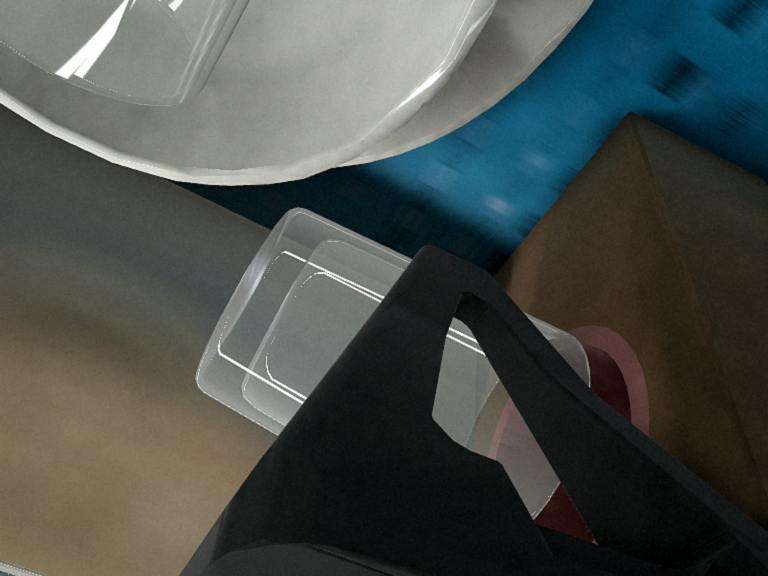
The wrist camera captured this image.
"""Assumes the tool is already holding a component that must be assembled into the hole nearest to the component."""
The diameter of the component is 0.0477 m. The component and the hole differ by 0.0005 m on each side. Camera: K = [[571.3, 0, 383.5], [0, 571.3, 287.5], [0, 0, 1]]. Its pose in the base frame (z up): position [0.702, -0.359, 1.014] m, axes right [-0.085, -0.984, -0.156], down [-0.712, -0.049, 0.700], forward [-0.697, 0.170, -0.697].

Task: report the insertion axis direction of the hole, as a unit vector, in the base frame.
[-0.47, -0.88, 0.00]
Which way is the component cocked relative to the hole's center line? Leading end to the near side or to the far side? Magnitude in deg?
1.2° to the near side
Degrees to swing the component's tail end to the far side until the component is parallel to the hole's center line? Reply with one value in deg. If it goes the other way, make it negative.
-1.2
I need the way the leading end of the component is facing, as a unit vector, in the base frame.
[-0.51, -0.86, 0.10]
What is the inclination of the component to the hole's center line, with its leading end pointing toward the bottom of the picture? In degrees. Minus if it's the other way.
6.5
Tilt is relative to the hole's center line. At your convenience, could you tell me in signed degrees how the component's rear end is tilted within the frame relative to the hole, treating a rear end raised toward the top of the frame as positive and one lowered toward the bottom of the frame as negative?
+6.5°
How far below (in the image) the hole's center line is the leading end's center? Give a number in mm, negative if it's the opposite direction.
-1
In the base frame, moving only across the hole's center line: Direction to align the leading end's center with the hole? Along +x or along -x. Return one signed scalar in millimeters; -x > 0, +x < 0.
1
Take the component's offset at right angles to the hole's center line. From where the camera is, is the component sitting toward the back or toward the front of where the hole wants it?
front
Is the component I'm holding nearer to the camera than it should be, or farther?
It's nearer than it should be.
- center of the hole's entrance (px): (550, 451)
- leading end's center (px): (515, 435)
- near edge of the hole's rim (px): (622, 479)
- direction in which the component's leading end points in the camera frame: [0.87, 0.48, 0.13]
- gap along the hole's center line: 9 mm
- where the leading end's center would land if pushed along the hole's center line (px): (553, 449)
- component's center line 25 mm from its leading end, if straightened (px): (407, 393)
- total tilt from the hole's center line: 6.6°
